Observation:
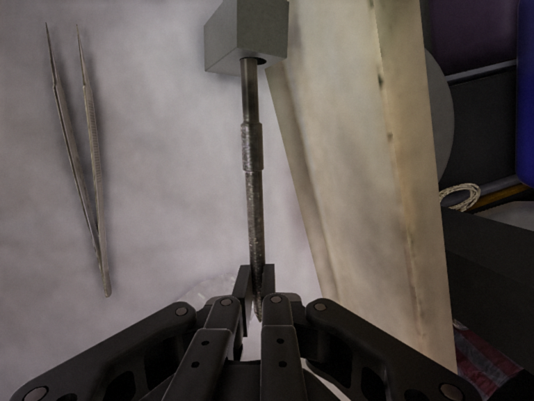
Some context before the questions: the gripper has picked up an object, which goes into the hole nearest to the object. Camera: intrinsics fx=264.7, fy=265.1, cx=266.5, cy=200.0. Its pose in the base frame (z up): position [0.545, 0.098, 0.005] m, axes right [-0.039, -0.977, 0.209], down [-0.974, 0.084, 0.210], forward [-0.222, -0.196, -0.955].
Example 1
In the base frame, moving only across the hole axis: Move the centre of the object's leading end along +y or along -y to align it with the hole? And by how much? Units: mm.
3.2 mm -y

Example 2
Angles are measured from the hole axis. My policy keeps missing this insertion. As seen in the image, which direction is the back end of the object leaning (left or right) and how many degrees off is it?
Right, 3 degrees

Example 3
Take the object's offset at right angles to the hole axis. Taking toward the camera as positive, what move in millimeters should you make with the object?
-6.4 mm

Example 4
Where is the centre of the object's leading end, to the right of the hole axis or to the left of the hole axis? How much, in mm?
2.3 mm left

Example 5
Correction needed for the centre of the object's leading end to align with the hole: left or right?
right

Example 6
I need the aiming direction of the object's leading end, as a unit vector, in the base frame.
[1.00, 0.00, 0.03]

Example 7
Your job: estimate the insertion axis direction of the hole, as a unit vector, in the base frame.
[1.00, -0.07, 0.00]

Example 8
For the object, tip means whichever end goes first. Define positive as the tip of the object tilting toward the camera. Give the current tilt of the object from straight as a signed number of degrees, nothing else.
2

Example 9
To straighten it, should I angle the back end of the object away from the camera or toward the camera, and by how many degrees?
Toward the camera, 2 degrees

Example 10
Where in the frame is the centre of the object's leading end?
(248, 60)

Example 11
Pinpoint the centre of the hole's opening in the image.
(253, 61)

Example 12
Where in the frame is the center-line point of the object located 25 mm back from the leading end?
(250, 114)

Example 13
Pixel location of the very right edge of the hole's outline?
(266, 61)

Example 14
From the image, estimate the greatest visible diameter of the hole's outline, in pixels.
27

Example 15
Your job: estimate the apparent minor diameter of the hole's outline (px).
8

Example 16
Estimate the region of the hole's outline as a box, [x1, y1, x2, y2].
[239, 56, 266, 65]

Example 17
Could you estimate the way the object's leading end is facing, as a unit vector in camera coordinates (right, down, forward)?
[-0.03, -0.97, -0.25]

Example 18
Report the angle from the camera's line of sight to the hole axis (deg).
74

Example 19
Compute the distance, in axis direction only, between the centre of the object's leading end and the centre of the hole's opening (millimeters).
1.5

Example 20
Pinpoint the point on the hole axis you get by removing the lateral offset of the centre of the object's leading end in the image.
(252, 64)

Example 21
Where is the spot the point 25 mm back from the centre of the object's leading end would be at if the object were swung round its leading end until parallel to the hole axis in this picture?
(247, 113)

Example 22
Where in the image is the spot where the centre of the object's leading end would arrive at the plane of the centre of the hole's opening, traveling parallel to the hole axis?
(248, 57)
